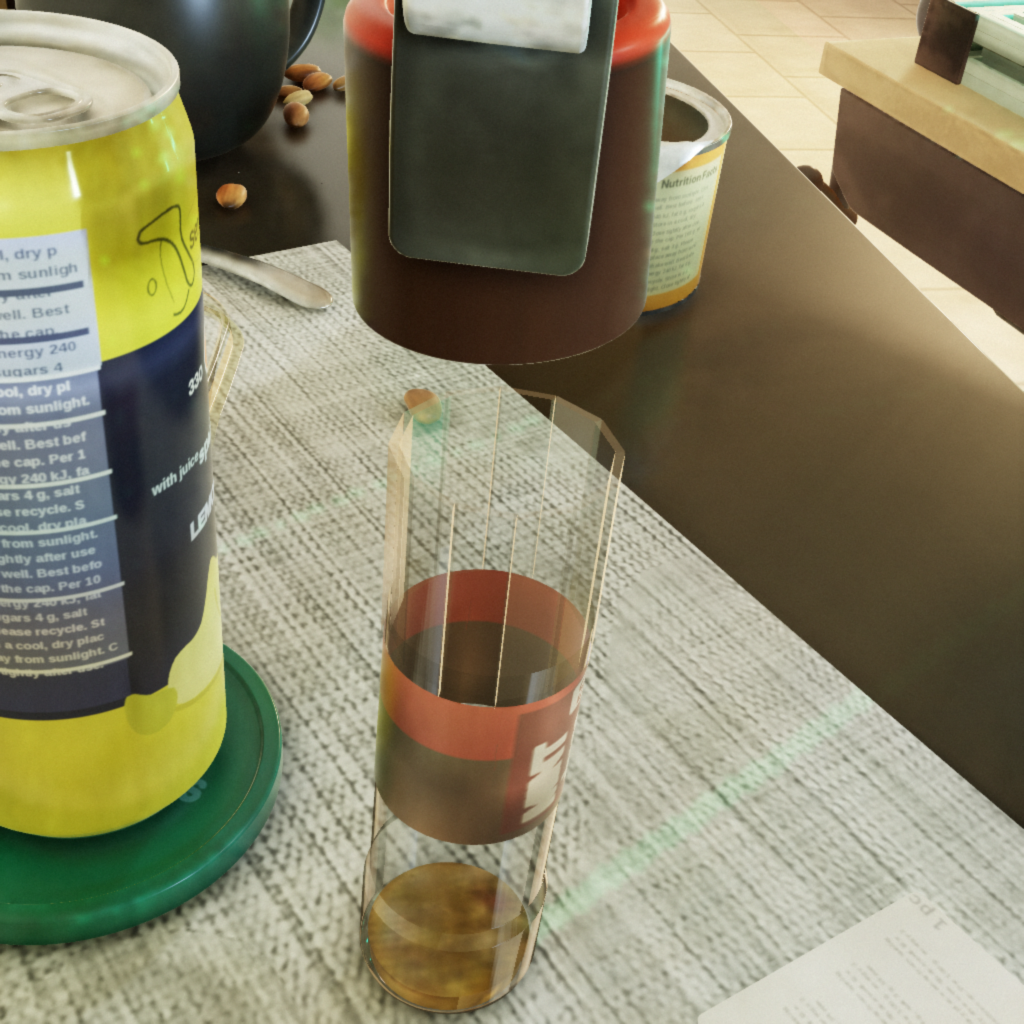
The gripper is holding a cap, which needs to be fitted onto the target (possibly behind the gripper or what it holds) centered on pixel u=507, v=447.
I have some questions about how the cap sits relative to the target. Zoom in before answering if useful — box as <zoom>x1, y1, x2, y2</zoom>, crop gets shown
<zoom>270, 90, 730, 550</zoom>
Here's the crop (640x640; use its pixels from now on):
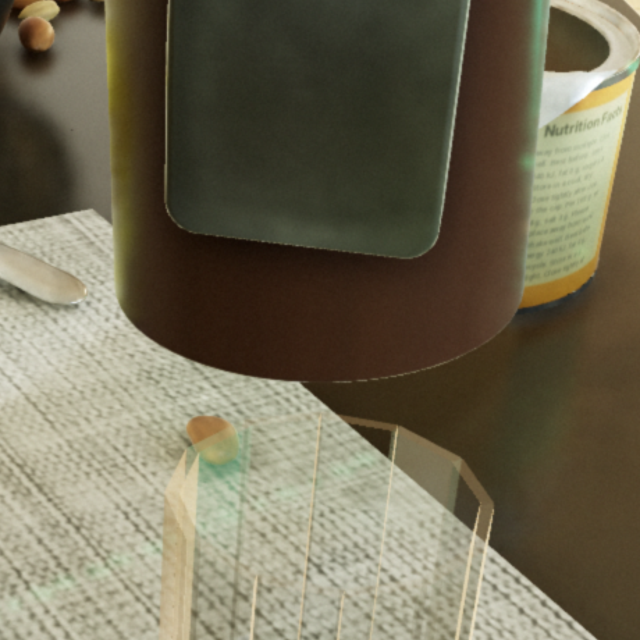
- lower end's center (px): (319, 281)
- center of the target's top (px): (330, 497)
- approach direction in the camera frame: [-0.09, 0.80, 0.59]
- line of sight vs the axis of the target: 56°
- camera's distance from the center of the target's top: 18.6 cm
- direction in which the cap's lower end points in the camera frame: [-0.01, 0.80, 0.60]

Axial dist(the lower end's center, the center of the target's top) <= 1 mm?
no

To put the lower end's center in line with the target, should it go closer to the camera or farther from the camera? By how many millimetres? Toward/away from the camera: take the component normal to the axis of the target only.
closer, 4 mm

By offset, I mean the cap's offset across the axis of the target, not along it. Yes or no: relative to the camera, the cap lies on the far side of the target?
Yes

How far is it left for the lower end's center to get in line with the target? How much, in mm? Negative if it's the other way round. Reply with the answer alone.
-3

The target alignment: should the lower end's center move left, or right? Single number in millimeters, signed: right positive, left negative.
3

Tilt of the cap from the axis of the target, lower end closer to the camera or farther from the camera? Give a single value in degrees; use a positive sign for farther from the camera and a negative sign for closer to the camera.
1

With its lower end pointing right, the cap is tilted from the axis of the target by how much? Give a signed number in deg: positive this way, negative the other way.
4

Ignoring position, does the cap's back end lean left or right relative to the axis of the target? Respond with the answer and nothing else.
left
